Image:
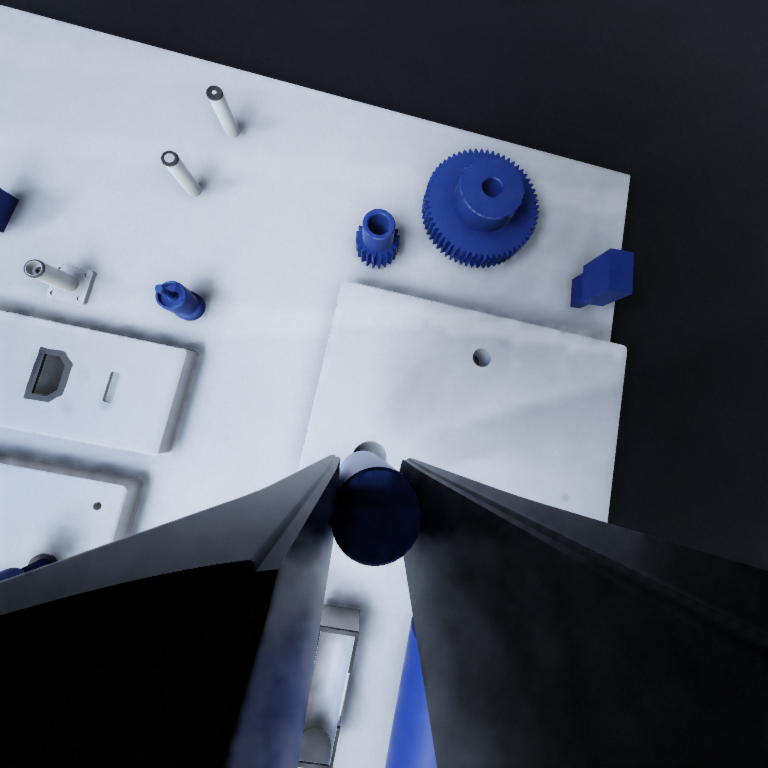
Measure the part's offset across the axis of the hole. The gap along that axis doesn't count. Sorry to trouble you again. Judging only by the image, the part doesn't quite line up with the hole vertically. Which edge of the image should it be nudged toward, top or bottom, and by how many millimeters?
Bottom, 0.8 mm

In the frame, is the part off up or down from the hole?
up

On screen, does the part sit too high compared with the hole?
Yes

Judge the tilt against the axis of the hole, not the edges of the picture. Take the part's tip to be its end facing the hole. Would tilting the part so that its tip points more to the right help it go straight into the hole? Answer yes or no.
yes

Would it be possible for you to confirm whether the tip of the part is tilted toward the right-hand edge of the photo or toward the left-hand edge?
It is tilted toward the left-hand edge.

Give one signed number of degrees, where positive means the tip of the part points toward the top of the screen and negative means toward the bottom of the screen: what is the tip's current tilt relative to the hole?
-5.3

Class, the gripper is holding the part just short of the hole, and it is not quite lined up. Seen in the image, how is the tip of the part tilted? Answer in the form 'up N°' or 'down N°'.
down 5.3°

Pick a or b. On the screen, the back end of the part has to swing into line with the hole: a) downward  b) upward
a

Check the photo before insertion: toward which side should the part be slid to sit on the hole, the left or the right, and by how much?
The right, 3.6 mm
